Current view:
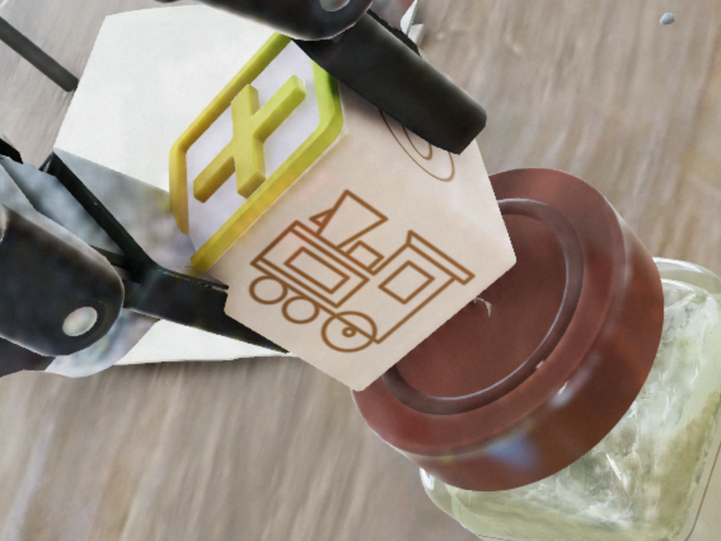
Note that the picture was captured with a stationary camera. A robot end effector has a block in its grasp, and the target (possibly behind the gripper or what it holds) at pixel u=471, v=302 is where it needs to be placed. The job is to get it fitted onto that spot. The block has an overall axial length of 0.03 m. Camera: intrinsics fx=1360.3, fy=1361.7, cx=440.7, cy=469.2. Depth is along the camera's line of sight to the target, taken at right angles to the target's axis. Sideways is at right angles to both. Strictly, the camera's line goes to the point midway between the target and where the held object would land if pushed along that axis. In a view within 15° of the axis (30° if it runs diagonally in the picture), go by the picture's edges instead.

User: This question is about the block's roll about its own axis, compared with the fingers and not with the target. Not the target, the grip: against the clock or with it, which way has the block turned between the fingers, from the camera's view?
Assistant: with

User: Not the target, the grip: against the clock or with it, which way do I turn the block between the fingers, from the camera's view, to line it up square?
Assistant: against

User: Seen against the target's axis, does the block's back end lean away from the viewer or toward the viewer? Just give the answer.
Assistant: Away

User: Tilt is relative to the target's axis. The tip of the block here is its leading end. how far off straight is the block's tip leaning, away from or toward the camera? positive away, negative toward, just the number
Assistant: -7°

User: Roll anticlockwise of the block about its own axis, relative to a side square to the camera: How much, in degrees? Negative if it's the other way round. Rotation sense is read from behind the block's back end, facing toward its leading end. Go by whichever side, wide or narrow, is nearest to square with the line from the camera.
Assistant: -24

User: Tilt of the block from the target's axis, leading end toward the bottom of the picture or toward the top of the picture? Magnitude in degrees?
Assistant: Up, 6 degrees

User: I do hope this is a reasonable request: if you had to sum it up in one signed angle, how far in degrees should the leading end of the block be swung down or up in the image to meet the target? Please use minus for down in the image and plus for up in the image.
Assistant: -6°

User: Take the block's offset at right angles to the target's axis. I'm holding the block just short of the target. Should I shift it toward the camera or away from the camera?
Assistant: I should shift it toward the camera.

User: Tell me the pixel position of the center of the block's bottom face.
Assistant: [418, 261]

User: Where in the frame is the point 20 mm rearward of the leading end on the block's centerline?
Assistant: [306, 179]

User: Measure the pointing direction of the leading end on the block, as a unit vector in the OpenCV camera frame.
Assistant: [0.68, 0.41, 0.61]

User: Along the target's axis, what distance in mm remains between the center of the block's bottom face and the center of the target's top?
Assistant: 9.5 mm

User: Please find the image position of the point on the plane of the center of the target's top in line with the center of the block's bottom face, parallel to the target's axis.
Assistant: [458, 298]

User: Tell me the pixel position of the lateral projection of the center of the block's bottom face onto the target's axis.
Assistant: [432, 265]

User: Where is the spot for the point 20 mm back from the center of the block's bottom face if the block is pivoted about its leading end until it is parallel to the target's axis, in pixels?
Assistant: [324, 173]
